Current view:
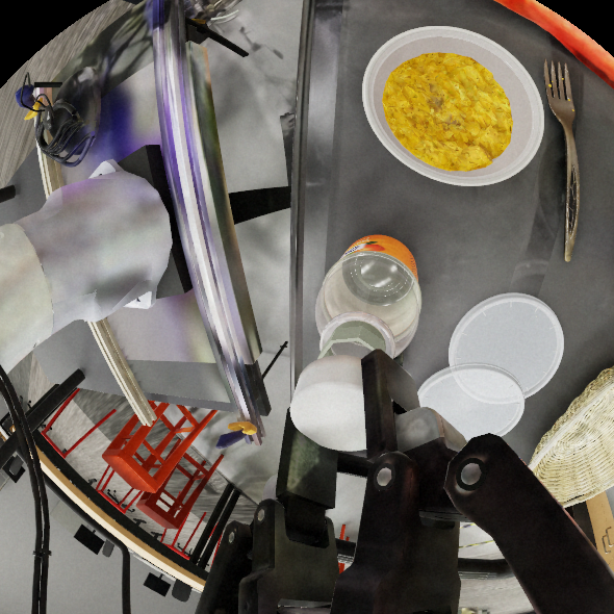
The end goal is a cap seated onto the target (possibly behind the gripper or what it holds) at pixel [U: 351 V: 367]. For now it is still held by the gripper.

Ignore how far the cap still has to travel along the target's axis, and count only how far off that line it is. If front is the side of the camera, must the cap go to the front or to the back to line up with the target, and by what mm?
To the back, 3.2 mm.
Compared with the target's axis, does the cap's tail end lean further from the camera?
Yes
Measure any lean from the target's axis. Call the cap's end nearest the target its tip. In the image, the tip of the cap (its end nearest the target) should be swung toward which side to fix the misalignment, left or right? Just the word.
right
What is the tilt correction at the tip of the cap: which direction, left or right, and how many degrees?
Right, 4°
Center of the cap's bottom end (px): (345, 393)
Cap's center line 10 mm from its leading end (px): (341, 413)
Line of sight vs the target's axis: 36°
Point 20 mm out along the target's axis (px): (342, 398)
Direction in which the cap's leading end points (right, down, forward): [0.18, -0.65, 0.74]
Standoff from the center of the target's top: 20.3 mm
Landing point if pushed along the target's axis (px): (354, 361)
